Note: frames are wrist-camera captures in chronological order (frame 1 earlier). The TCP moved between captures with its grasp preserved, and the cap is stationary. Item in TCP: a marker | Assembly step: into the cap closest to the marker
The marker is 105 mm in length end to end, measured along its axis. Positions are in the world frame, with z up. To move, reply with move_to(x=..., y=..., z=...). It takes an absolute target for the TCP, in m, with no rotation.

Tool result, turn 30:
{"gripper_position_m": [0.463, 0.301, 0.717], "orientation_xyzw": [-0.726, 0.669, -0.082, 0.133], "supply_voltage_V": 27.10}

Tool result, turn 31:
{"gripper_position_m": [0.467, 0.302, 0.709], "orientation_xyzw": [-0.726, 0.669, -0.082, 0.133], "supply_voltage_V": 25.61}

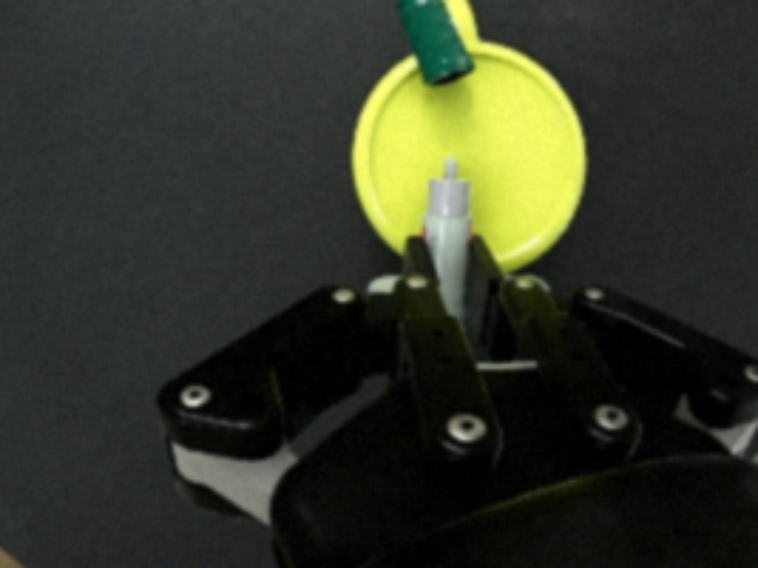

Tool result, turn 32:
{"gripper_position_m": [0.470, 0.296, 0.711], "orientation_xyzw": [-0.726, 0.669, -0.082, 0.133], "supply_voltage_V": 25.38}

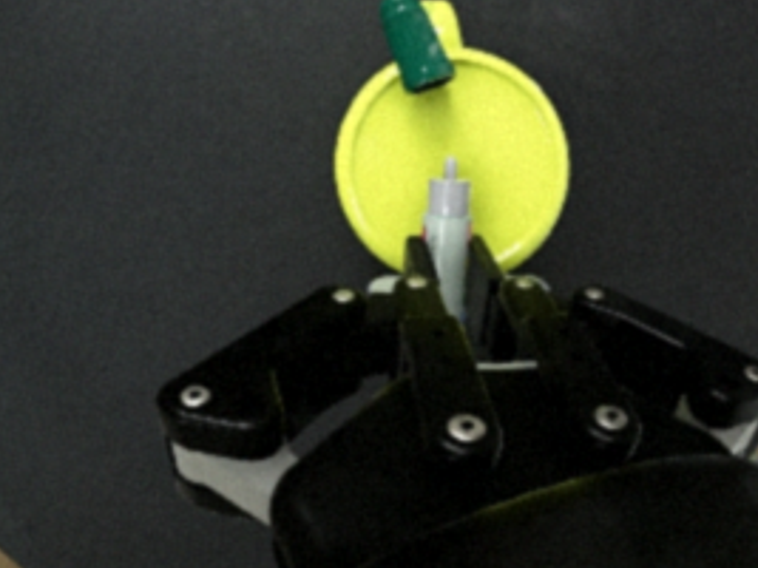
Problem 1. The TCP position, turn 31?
[0.467, 0.302, 0.709]
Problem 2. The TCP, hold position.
move_to(x=0.470, y=0.296, z=0.711)
